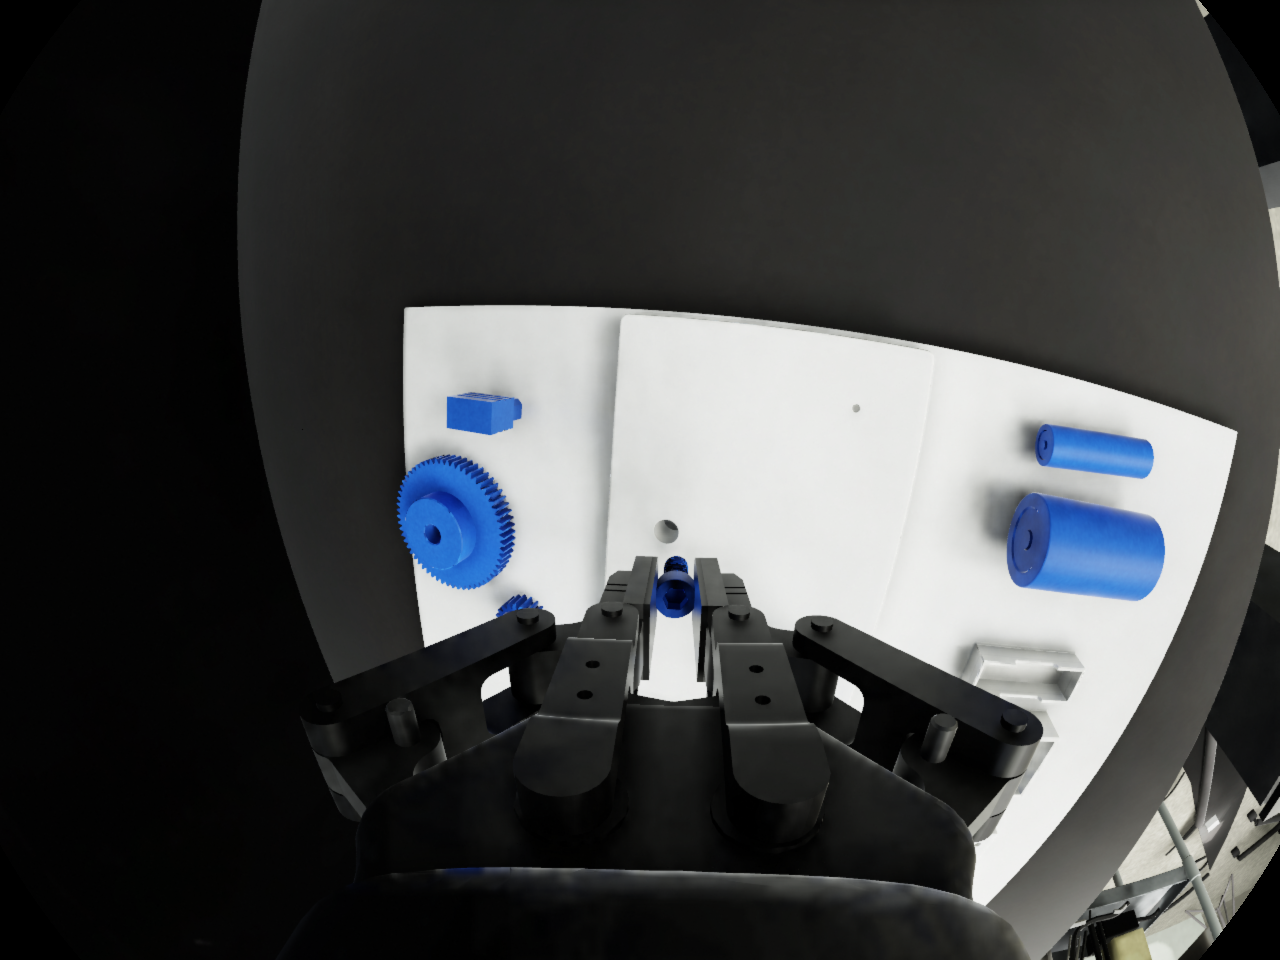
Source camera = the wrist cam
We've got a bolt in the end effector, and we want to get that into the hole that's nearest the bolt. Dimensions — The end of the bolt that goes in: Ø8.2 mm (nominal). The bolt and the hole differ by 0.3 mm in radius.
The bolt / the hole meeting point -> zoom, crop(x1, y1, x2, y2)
crop(600, 500, 750, 650)
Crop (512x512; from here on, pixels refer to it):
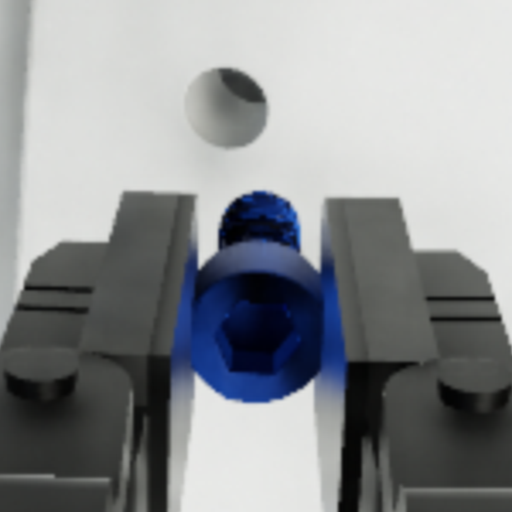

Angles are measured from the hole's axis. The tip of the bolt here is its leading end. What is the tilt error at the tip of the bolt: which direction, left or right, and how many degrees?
Left, 13°

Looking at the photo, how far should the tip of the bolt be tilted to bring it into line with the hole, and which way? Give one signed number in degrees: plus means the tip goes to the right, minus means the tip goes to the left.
13°

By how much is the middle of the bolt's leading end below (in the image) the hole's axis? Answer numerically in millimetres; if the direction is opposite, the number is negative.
+9.2

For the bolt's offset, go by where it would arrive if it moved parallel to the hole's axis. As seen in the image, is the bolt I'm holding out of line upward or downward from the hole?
downward

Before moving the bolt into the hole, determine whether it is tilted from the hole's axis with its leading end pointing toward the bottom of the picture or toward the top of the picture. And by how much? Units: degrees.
5° down

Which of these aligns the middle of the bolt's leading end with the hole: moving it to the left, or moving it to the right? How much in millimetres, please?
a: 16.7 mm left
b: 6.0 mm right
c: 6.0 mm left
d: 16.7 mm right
c

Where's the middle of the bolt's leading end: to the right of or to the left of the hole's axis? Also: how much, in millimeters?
6.0 mm right
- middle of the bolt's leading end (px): (259, 227)
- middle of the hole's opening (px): (225, 108)
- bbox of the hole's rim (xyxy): [184, 68, 266, 148]
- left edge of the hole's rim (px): (184, 104)
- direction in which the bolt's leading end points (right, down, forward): [0.08, -0.18, 0.98]
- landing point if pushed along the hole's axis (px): (278, 195)
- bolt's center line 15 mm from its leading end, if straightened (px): (222, 292)
